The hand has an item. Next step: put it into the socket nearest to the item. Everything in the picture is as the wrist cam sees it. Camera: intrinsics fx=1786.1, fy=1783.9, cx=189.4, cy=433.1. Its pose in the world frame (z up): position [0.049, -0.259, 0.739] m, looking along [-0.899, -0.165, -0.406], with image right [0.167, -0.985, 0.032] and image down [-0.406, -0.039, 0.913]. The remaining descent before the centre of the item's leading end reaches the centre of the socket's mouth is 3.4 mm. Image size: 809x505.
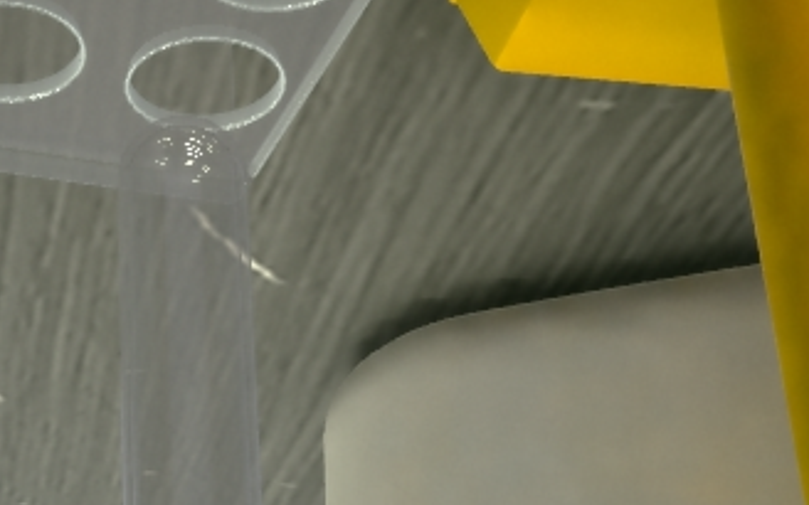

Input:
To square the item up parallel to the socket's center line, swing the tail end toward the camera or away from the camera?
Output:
toward
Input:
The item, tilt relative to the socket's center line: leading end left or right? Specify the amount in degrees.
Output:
0 degrees
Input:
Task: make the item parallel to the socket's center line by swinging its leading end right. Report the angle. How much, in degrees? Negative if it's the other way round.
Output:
0
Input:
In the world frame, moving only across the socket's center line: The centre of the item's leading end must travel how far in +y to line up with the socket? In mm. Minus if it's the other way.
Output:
-2.3
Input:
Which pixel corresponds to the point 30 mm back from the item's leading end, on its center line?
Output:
x=190, y=445
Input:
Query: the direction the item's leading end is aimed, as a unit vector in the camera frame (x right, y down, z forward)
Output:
[-0.03, -0.97, 0.24]
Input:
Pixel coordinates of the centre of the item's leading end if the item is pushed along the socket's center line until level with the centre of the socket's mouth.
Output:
x=179, y=89
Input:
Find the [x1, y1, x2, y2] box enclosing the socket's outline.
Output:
[130, 42, 281, 130]
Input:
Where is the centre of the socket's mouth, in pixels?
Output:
x=205, y=87
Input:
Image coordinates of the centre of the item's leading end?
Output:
x=180, y=120
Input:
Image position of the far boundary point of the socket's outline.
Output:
x=206, y=130
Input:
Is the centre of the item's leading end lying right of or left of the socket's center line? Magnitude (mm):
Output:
left, 2.3 mm
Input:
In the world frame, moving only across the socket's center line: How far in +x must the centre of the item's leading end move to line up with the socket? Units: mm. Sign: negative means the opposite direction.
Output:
0.5
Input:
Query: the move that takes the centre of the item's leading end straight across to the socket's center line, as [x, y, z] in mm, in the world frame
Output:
[0.5, -2.3, 0.0]
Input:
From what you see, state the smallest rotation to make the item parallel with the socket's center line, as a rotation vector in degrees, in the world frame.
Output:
[-2, 10, 0]
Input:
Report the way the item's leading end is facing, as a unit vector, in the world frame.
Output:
[0.18, 0.03, -0.98]
